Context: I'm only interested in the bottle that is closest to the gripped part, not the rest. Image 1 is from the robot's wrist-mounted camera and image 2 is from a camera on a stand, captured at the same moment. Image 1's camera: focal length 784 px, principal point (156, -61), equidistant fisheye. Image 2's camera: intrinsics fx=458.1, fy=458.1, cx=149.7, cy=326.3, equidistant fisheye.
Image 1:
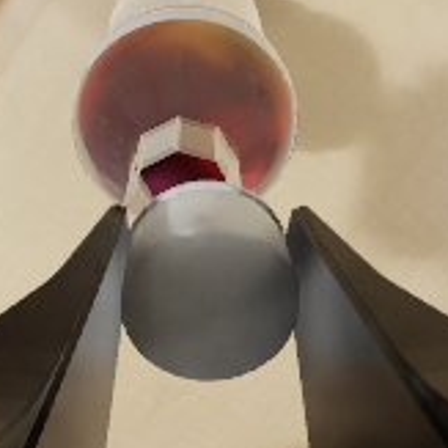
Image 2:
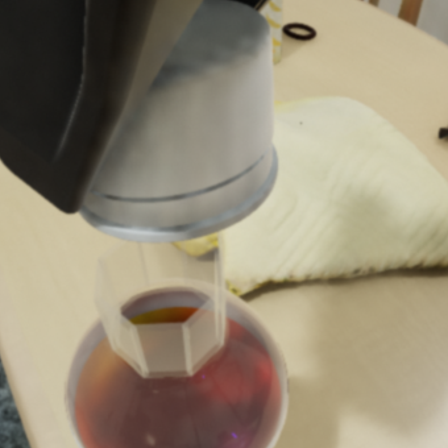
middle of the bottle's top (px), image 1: (182, 199)
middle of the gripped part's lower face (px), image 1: (206, 255)
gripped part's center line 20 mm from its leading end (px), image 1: (208, 301)
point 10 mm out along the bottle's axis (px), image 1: (181, 218)
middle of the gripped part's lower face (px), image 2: (173, 170)
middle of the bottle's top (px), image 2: (158, 273)
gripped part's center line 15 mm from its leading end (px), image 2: (156, 84)
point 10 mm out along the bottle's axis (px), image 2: (152, 237)
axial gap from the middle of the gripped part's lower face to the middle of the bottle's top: 0.022 m
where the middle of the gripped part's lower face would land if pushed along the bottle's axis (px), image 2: (182, 259)
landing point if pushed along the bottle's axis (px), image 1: (205, 209)

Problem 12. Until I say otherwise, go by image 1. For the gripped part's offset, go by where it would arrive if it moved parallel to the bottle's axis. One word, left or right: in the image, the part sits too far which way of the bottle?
right

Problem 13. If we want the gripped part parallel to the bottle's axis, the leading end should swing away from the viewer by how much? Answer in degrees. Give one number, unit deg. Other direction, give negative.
-4

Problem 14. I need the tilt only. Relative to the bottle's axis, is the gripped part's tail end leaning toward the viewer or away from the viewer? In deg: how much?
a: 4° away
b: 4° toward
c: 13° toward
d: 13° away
b

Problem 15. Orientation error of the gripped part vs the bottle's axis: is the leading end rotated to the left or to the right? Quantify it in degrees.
left, 1°

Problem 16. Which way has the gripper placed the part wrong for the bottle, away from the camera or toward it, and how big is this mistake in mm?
Away from the camera, 3 mm.

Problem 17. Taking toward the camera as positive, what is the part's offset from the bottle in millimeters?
-3 mm

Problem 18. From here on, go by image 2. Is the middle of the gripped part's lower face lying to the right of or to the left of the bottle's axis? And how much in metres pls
right, 0.005 m

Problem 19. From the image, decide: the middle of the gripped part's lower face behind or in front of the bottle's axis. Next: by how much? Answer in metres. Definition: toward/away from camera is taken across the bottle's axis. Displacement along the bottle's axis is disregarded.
behind, 0.003 m

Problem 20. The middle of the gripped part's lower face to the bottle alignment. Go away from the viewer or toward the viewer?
toward
